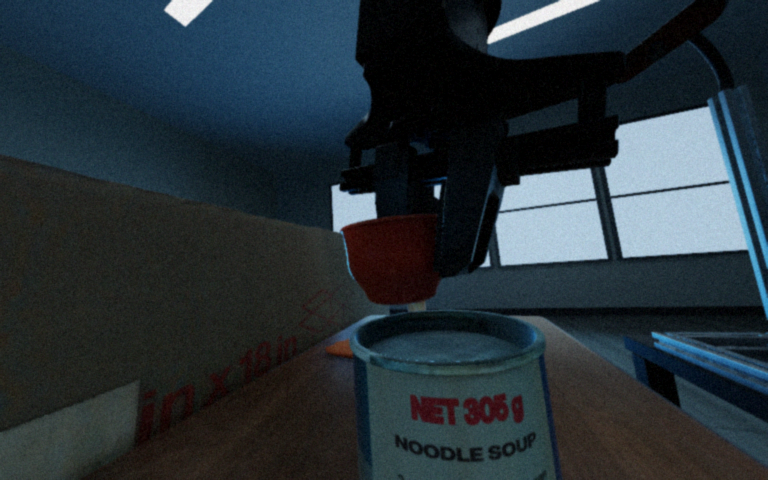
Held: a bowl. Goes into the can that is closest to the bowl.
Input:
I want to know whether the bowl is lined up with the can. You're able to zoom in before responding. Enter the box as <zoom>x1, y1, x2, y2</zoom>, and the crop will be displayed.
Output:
<zoom>200, 50, 630, 480</zoom>
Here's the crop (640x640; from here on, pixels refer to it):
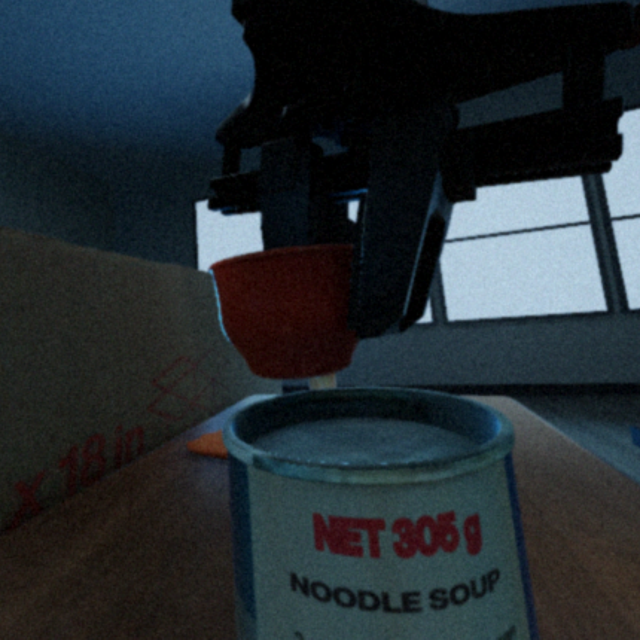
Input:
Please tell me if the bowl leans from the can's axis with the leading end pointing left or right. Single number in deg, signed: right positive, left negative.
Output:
1.4
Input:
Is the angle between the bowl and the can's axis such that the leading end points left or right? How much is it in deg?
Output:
1.4° right
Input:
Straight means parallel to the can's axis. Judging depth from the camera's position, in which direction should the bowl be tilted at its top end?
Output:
Away from the camera's position
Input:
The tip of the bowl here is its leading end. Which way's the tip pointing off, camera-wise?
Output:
Away from the camera.
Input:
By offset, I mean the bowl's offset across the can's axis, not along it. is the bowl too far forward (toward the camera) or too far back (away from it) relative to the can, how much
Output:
too far back, 11.4 mm
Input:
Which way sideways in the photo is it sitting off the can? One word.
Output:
left
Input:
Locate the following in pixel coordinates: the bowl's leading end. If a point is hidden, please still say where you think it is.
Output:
(301, 370)
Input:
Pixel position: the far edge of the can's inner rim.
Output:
(344, 388)
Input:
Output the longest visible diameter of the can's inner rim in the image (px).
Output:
265
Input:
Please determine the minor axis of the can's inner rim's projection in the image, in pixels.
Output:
75
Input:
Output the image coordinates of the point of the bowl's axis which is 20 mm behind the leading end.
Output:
(293, 300)
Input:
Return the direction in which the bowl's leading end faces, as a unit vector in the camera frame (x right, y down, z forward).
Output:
[0.10, 0.99, -0.08]
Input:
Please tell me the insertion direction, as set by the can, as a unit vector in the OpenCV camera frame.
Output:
[0.07, 0.99, -0.12]
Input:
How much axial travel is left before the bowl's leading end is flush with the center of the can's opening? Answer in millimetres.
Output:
9.1 mm
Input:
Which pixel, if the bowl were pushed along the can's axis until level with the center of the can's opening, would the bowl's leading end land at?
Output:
(303, 403)
